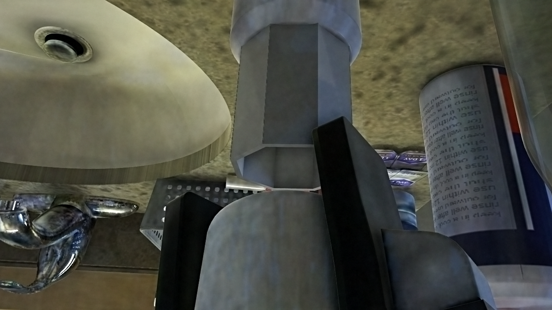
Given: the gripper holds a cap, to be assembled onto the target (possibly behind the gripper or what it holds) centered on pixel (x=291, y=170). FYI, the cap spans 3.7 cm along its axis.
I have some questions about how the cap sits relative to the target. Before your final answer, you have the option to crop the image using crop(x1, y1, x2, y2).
crop(120, 10, 420, 310)
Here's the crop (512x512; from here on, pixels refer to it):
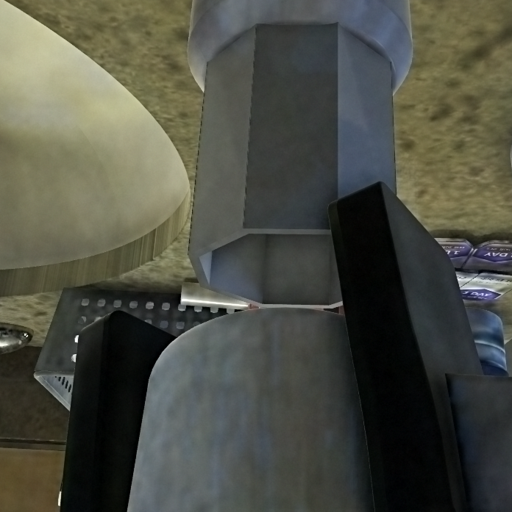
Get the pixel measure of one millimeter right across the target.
7.1
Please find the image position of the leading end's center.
(286, 384)
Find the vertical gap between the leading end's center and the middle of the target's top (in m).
0.0158 m
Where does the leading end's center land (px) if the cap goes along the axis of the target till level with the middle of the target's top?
(289, 273)
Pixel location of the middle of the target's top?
(293, 273)
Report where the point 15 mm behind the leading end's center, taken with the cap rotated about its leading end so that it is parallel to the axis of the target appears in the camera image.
(282, 506)
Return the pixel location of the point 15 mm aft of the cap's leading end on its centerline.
(282, 494)
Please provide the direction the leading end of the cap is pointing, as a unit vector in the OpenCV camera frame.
[0.05, -0.70, 0.71]
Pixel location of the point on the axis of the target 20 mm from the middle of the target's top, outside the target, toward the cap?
(288, 417)
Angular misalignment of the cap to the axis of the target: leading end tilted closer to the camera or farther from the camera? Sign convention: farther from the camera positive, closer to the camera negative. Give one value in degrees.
21
